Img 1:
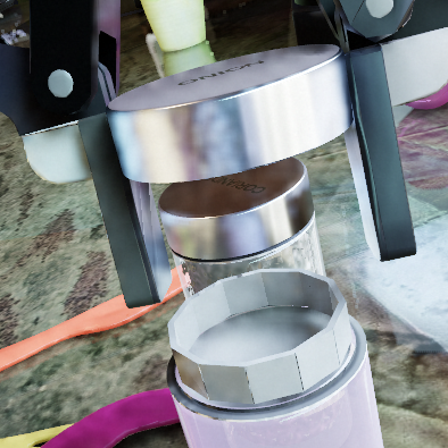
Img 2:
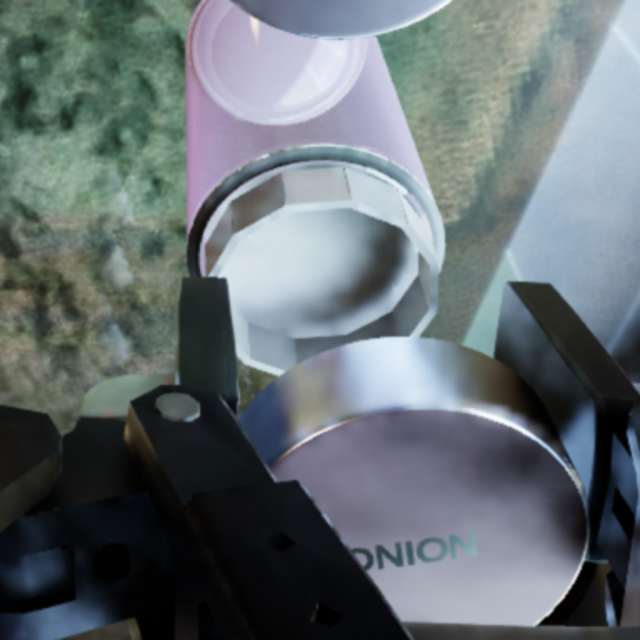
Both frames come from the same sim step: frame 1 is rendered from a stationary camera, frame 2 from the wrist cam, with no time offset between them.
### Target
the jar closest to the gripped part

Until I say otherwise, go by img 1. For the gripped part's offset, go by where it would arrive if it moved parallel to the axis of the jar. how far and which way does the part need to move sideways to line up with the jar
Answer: 4.3 mm left
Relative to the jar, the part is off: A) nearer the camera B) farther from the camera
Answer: B
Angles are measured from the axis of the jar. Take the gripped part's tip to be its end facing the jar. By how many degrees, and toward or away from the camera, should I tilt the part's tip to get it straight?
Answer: 6 degrees, away from the camera.
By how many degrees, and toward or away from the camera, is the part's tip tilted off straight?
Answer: 6 degrees, toward the camera.
